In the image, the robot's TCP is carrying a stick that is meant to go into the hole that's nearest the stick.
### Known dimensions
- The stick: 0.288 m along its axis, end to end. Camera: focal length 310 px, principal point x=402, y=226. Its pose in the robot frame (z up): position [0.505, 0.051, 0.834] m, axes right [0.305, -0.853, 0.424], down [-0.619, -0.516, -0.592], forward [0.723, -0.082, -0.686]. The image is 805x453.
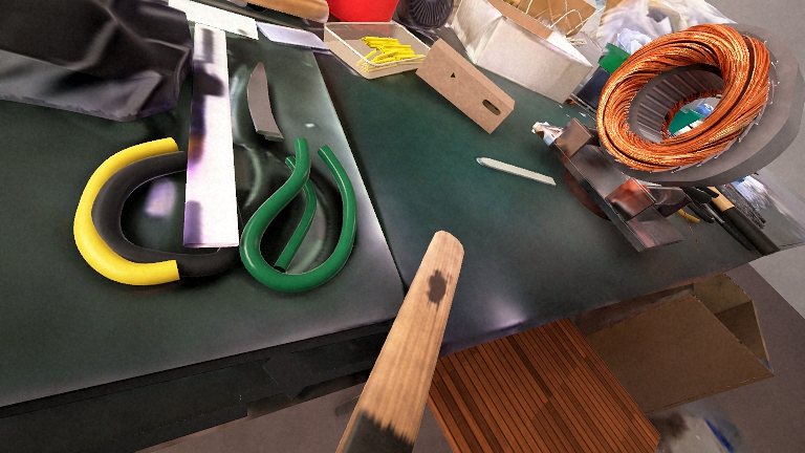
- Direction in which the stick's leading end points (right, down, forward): [0.35, -0.66, 0.67]
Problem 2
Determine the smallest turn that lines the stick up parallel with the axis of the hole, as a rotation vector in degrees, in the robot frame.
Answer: [0, 5, 1]
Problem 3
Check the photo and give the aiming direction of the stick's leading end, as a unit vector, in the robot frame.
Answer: [1.00, -0.01, 0.08]
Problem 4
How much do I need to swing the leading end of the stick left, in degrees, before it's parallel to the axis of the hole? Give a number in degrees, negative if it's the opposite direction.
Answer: 2.3
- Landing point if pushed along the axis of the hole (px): x=490, y=105
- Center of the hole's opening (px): x=491, y=107
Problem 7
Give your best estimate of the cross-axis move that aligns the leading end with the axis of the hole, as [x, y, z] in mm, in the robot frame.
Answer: [0.0, -1.9, -1.1]
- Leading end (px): x=452, y=236
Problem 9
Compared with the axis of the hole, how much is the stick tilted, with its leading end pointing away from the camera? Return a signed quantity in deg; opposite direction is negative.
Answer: -4.1
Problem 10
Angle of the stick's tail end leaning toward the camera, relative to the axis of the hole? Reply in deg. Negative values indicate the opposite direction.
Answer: -4.1
